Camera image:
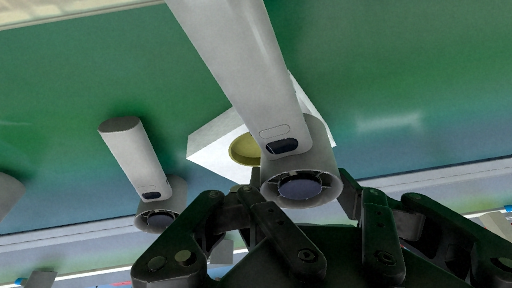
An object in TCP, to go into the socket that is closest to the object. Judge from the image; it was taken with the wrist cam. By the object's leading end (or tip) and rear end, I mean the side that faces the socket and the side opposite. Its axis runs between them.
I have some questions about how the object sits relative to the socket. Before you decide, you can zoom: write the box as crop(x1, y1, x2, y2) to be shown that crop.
crop(200, 30, 410, 240)
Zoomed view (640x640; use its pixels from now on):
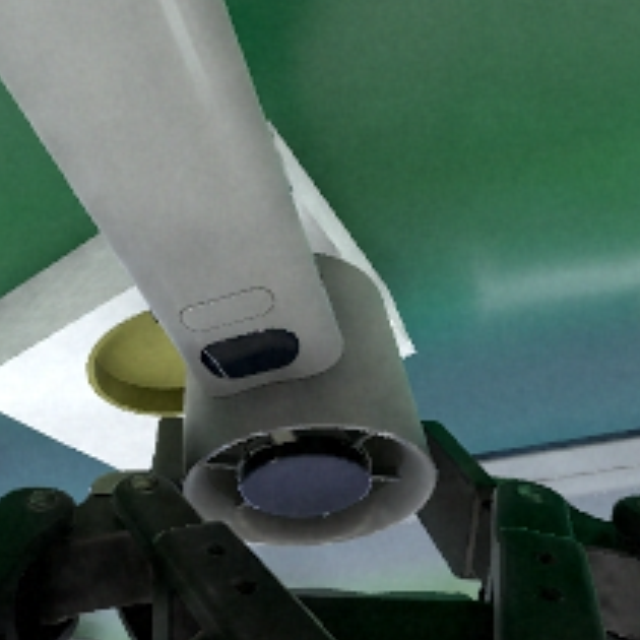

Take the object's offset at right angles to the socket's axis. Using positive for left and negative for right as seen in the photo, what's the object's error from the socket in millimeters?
-32.6 mm

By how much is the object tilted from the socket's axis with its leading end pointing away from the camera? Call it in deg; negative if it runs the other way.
5

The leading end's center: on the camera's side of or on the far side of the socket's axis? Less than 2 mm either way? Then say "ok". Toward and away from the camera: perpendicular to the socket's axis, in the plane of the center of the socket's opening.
Camera's side

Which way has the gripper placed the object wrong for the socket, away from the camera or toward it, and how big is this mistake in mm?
Toward the camera, 22.7 mm.

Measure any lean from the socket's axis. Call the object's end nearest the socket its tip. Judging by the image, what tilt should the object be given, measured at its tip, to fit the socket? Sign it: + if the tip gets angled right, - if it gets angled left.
-7°
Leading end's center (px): [283, 323]
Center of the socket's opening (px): [182, 365]
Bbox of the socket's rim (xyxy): [94, 307, 270, 413]
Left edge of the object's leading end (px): [188, 335]
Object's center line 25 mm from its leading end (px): [293, 393]
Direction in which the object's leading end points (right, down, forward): [0.02, -0.76, 0.65]
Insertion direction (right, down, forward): [-0.12, -0.79, 0.60]
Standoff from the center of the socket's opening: 0.89 cm
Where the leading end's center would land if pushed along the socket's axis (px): [277, 299]
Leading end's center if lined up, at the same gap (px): [186, 388]
